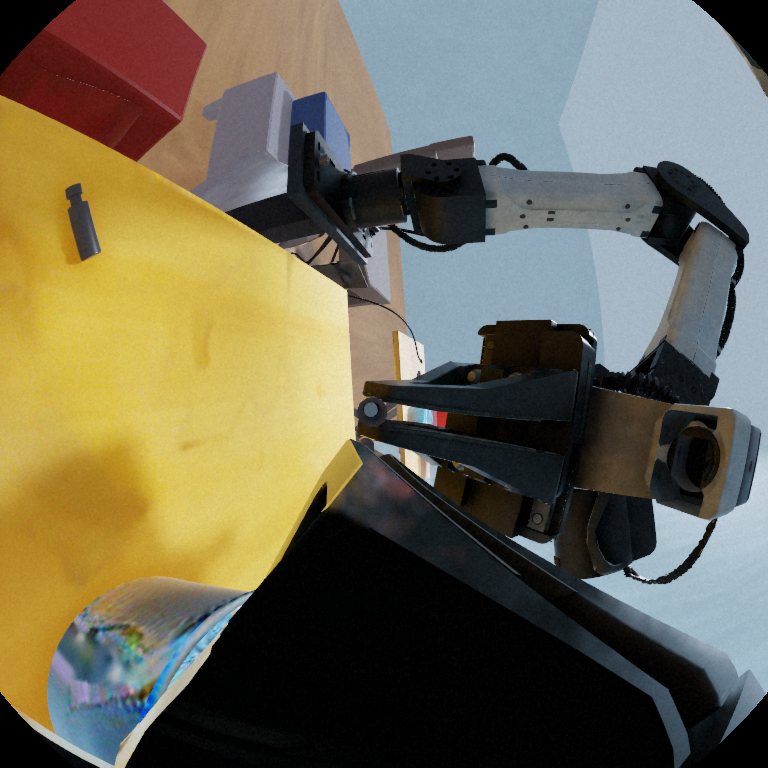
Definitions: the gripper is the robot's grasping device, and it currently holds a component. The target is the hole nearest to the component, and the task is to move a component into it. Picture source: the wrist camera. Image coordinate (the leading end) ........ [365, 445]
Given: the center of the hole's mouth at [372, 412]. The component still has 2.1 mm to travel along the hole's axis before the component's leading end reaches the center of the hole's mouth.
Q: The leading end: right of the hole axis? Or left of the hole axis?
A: left
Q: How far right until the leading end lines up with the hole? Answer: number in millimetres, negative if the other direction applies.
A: 2
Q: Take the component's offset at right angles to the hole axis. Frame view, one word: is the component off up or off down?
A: down
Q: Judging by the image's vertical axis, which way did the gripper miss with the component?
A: Down
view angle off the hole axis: 4 degrees
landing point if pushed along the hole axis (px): [365, 443]
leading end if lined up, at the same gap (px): [372, 412]
